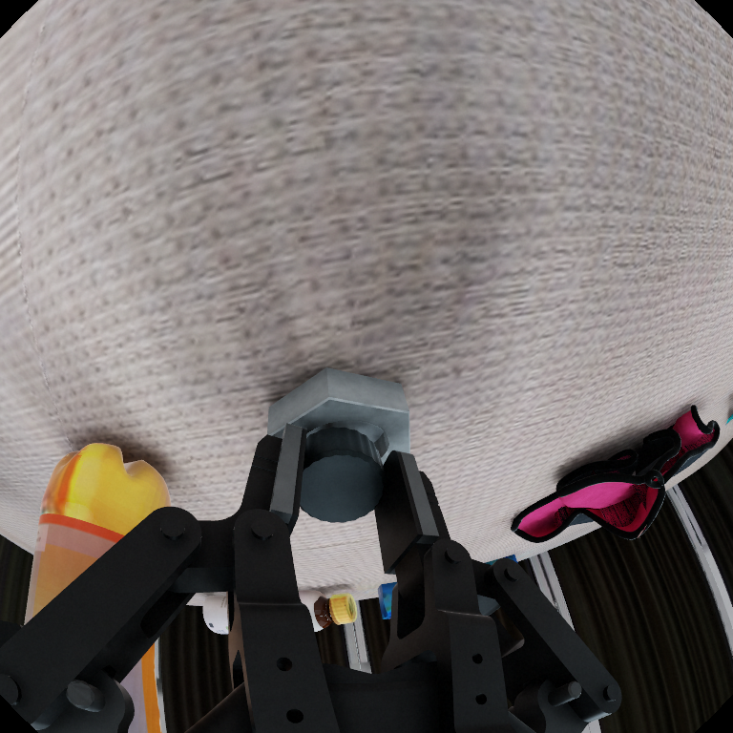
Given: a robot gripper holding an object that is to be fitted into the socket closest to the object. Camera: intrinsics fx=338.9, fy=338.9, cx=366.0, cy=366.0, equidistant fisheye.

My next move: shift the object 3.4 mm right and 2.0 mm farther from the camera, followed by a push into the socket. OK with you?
Not yet. Swing the object's tail end 24.4° farther from the camera, pivoting on its leading end. Then make that move, and slide it straight in.
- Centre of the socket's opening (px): [344, 449]
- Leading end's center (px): [336, 465]
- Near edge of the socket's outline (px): [341, 420]
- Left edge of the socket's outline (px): [298, 453]
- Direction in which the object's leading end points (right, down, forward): [-0.14, -0.30, 0.94]
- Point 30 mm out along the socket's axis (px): [354, 522]
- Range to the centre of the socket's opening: 12.9 cm
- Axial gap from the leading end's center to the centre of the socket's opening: 8.0 mm
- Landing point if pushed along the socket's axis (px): [334, 447]
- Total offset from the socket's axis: 4.0 mm
